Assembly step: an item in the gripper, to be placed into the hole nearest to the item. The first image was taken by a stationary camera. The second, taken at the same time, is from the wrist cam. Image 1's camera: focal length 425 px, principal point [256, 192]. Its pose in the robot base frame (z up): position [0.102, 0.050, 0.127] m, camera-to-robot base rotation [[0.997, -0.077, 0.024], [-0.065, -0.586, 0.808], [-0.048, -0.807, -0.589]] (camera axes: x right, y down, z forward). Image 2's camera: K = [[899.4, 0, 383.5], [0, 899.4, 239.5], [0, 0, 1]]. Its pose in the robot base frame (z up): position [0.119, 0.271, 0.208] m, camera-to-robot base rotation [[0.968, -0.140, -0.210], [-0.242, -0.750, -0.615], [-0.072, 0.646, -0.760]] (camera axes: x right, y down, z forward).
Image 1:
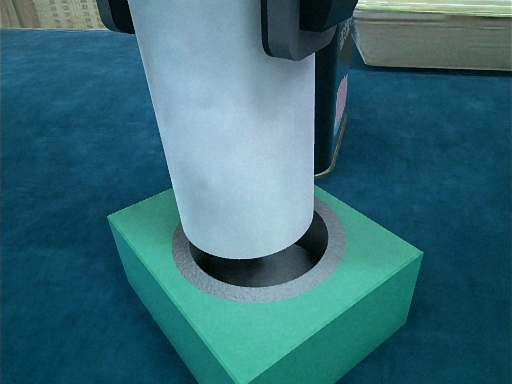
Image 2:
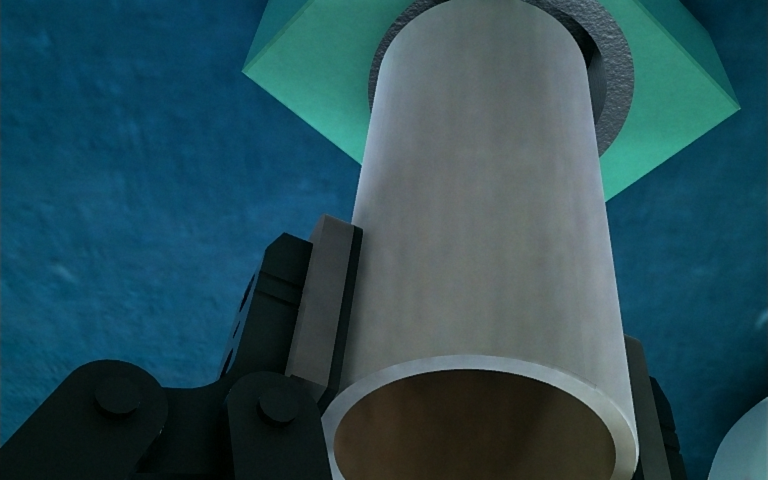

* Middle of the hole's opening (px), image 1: [258, 234]
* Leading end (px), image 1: [247, 211]
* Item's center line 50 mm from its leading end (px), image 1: [232, 75]
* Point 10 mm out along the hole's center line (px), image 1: [257, 212]
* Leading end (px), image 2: [481, 91]
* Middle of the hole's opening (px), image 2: [499, 95]
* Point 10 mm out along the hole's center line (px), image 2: [500, 119]
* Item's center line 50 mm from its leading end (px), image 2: [477, 242]
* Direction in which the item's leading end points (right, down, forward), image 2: [0.09, -0.67, 0.74]
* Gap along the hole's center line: 6.4 mm
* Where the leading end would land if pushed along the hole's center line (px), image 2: [480, 77]
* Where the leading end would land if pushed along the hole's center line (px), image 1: [248, 224]
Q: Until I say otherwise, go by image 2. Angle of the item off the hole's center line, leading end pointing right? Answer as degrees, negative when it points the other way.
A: +1
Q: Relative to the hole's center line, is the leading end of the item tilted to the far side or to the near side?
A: Near side
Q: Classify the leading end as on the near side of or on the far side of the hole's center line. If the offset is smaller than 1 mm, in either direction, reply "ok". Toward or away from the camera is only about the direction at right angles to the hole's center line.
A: Near side
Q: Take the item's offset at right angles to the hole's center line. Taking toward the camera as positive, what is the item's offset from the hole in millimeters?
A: 5.1 mm
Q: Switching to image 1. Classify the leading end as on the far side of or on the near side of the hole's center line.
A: Far side
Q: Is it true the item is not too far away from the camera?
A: No
